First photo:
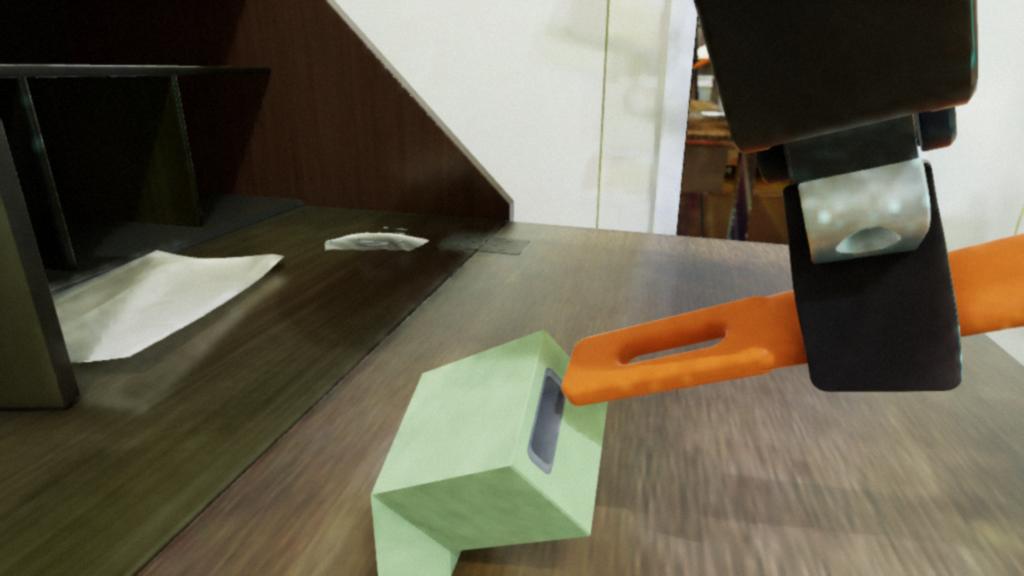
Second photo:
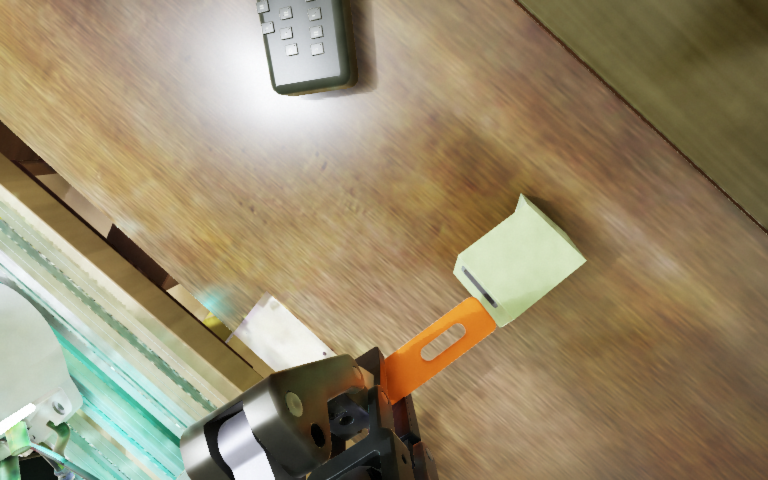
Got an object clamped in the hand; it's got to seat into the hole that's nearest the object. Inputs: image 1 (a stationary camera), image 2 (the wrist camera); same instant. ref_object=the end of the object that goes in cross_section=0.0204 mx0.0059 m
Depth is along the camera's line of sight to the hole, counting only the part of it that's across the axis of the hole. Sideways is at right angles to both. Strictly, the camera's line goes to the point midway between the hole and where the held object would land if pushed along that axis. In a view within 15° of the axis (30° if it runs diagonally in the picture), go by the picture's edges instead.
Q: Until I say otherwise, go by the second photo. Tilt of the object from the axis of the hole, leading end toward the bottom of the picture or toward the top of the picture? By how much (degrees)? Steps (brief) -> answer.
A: Leading end at (485, 310)
50 mm back along its center line: (406, 369)
If it were straight, that would be at (407, 372)
The difference has a component of 2.2 px toward the top of the picture
At about 2.14 px/mm, that's 2.2 / 2.14 = 1.0 mm
Its tail end leans asin(1.0 / 50) = 1° that way, so its leading end points toward the bottom of the picture
So: down, 1°

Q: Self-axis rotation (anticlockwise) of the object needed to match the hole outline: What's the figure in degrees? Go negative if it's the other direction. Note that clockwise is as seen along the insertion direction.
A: 6

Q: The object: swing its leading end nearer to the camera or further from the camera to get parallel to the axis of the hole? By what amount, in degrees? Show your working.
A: If it were straight, the object would be seen about 76° from end-on
It's seen about 80° from end-on
Its tail end leans 80 - 76 = 4° further from the camera, so its leading end points nearer to the camera
So: further, 4°

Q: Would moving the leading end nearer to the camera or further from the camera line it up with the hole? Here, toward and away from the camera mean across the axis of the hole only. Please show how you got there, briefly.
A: The second photo: leading end at (485, 310), hole at (478, 286)
The first photo: leading end at (570, 373), hole at (548, 418)
Let g be the gap along the axis, d the offset away from the second photo's camera, and s the offset downward in the second photo
s ≈ 11.2 mm
In the second photo it looks 4.7 mm out along the axis: 0.96 g + 0.27 d - 0.01 s = 4.7
In the first photo it looks -9.4 mm across the axis (down is positive): 0.72 d - 0.7 s = -9.4
Solving: g = 5.6 mm, d = -2.2 mm
So: further

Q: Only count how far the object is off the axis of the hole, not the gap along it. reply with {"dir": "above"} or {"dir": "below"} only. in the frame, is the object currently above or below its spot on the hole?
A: {"dir": "below"}

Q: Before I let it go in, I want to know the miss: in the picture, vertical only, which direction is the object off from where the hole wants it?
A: Down
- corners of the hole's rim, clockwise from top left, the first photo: (547, 372), (564, 391), (549, 467), (529, 449)
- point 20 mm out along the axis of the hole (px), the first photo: (619, 400)
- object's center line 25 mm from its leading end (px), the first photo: (663, 353)
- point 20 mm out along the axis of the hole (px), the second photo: (449, 309)
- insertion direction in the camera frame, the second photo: [0.80, -0.58, 0.14]
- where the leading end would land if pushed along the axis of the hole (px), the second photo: (494, 303)
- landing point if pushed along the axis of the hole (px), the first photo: (552, 378)

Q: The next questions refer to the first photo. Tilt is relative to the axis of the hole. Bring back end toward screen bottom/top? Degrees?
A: Toward screen top, 4°

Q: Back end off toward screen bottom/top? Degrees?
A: Toward screen bottom, 4°
